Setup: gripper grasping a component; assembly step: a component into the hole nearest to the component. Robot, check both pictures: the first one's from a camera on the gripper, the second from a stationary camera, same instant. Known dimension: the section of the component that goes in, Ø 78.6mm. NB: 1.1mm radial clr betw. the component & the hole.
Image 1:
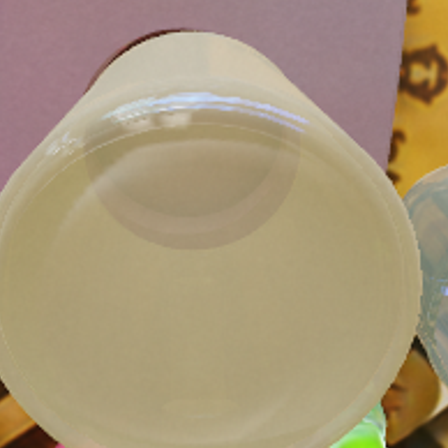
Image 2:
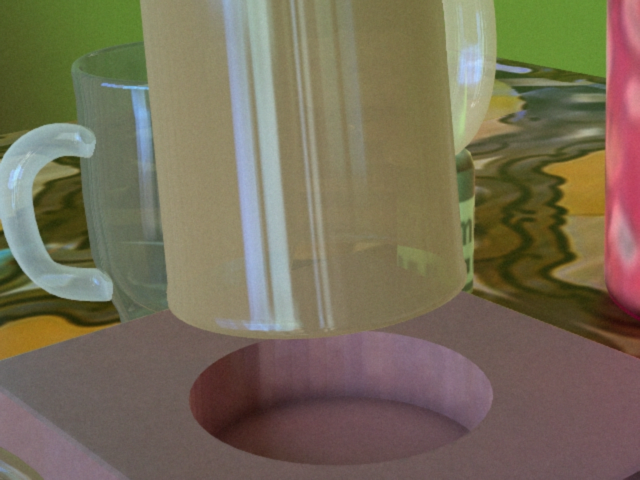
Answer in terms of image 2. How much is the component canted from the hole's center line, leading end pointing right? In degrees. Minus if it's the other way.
4
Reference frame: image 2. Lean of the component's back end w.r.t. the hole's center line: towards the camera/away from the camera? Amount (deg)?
3 degrees away
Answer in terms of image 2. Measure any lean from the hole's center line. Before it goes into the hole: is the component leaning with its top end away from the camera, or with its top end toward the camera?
away
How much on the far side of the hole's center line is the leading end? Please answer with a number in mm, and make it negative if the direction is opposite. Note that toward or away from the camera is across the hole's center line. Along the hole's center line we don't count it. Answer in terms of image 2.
3.7
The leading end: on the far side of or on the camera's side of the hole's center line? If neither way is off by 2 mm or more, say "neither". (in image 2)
Far side
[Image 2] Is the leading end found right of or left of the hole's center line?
Left
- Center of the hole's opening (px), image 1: (180, 134)
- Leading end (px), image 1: (192, 147)
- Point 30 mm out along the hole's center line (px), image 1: (172, 152)
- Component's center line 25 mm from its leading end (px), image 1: (193, 165)
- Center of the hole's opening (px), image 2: (340, 390)
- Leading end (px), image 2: (317, 285)
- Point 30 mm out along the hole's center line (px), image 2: (338, 286)
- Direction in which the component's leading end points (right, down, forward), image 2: [0.09, 0.95, 0.29]
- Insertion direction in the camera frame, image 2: [0.02, 0.94, 0.33]
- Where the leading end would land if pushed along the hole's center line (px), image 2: (319, 384)
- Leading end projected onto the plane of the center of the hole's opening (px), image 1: (197, 131)
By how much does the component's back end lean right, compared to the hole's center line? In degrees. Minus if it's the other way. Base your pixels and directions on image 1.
4
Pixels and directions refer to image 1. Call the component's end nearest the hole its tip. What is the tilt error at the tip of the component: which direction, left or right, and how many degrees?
Left, 4°
